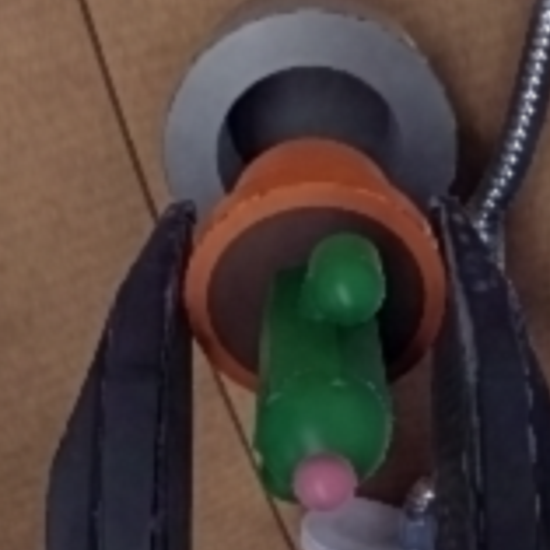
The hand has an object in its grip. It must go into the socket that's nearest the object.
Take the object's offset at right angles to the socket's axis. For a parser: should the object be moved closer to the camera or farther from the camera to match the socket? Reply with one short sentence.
It should be moved closer to the camera.
